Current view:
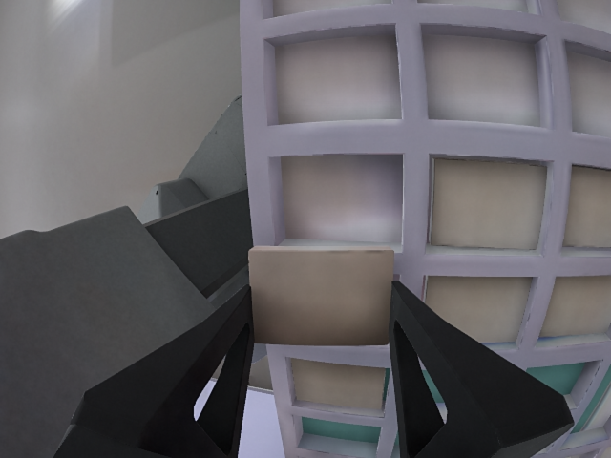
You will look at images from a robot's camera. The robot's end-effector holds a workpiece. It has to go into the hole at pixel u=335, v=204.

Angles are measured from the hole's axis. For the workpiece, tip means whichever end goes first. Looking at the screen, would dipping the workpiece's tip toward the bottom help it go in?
No

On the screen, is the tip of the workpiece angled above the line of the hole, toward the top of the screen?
No

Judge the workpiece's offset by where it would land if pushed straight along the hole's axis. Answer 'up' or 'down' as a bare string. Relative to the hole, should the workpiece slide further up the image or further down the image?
up

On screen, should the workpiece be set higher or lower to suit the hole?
higher

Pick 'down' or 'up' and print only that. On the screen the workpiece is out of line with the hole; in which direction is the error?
down

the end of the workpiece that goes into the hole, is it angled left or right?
left

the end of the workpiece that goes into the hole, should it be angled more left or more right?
right

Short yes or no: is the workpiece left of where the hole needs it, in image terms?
Yes
